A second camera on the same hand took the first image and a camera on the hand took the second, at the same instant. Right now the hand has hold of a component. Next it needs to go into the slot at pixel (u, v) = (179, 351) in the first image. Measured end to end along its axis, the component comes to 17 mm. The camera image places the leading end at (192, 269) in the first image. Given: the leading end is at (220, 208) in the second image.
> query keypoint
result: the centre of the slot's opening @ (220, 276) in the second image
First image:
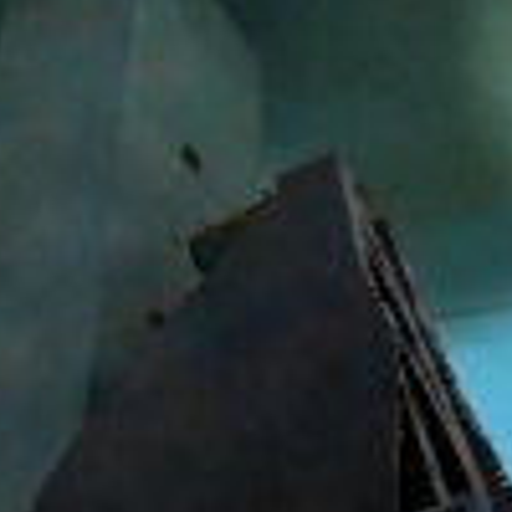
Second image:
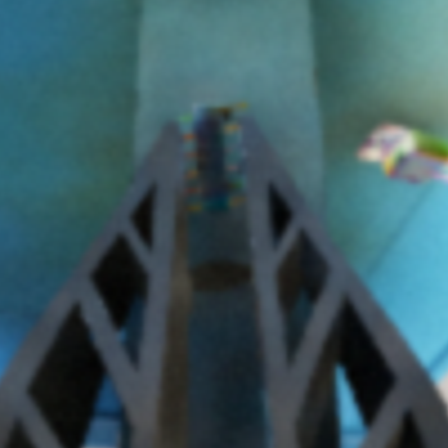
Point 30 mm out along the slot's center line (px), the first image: (504, 207)
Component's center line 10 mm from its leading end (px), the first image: (292, 219)
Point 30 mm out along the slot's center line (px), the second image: (186, 120)
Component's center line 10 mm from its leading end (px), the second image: (216, 152)
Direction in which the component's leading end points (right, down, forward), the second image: [0.11, 0.65, 0.75]
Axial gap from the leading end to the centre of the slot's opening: 0.8 mm
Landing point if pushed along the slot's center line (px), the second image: (221, 212)
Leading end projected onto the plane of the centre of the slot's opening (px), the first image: (184, 273)
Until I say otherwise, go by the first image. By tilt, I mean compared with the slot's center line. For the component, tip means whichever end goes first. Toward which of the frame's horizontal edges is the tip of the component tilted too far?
Toward the bottom edge
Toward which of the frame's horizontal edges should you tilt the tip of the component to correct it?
Toward the top edge
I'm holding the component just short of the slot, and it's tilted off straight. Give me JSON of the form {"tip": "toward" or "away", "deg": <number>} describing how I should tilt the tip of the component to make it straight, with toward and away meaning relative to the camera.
{"tip": "away", "deg": 8}
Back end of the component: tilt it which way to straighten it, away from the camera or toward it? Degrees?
Toward the camera, 8°
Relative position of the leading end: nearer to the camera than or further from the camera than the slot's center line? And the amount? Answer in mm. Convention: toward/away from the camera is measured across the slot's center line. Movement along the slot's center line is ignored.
7.3 mm further
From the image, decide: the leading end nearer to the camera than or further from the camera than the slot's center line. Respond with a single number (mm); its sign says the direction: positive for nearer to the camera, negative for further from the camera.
-7.3
